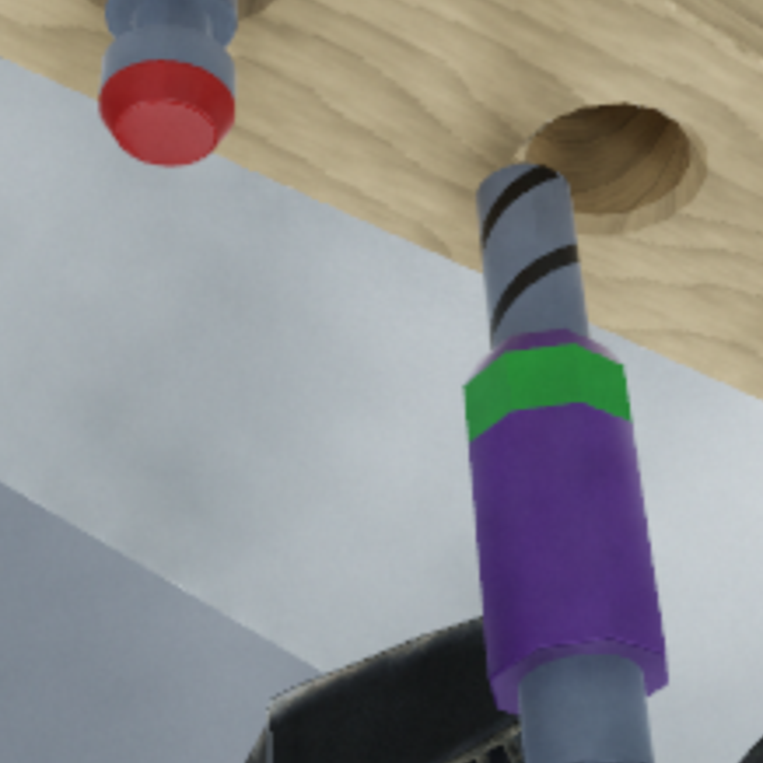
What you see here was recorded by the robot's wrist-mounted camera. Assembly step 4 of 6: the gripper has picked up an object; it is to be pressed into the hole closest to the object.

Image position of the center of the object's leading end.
(520, 171)

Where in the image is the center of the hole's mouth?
(609, 172)

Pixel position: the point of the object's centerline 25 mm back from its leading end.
(545, 384)

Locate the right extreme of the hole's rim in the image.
(703, 162)

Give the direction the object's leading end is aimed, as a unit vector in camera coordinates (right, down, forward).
[-0.15, -0.81, 0.57]

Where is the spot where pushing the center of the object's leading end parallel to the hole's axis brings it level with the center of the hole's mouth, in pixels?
(519, 160)

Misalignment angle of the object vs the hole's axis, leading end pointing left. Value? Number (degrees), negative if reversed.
1

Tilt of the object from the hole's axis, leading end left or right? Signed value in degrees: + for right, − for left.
-1

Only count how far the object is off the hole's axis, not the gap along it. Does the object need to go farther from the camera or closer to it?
Farther from the camera, by 3 mm.

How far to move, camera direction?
3 mm away from the camera.

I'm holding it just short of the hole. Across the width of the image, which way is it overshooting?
To the left.

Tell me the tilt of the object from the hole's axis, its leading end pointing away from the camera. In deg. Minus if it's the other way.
0
